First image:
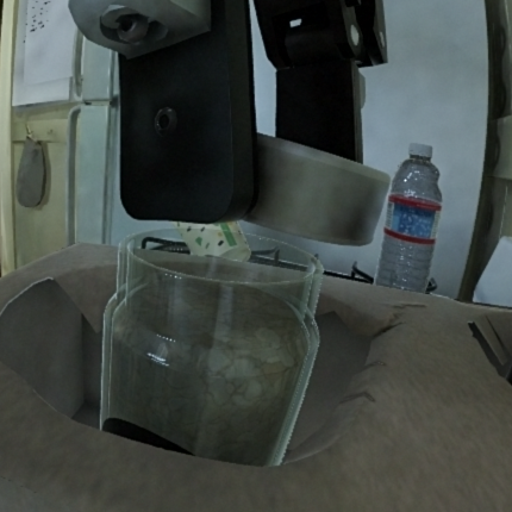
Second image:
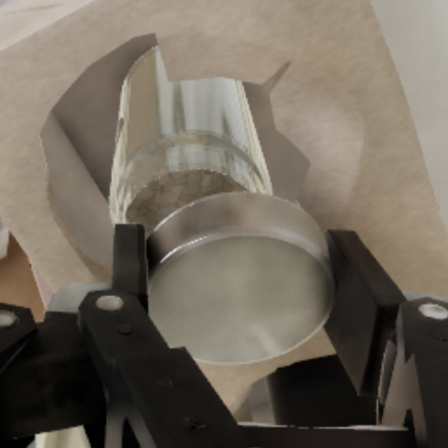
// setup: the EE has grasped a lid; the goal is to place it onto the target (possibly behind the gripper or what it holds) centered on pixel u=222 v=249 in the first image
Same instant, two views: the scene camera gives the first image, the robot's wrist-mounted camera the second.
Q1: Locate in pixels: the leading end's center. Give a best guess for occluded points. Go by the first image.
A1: [265, 202]
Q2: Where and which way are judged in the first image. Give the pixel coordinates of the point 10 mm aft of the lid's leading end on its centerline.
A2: [278, 153]
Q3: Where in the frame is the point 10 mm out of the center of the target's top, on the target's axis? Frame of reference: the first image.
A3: [227, 196]
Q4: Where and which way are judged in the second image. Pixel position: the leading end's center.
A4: [232, 264]
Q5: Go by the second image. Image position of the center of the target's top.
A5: [192, 233]
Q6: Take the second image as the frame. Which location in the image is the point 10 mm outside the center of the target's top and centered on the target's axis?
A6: [194, 256]
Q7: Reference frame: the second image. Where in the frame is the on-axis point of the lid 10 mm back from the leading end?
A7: [237, 295]
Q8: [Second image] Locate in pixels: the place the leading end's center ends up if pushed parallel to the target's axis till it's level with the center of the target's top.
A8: [228, 244]
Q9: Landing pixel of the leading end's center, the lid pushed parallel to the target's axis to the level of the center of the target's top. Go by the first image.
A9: [259, 247]
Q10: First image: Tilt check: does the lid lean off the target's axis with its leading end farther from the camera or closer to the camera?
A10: farther
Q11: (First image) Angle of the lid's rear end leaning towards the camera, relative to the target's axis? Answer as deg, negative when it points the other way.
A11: +3
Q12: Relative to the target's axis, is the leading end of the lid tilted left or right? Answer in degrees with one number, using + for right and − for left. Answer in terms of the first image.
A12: -9
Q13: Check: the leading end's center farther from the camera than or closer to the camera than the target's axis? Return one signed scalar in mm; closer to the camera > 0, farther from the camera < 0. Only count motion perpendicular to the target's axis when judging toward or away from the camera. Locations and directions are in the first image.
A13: -6.3
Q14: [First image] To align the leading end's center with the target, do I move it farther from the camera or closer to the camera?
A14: closer
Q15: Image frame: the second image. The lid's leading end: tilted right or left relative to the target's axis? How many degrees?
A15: 1° left
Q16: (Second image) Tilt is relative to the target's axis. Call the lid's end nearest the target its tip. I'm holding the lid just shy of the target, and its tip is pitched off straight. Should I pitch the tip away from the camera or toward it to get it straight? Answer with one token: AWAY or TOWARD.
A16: AWAY
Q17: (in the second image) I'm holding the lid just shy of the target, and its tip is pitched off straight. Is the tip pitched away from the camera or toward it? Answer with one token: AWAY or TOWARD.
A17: TOWARD
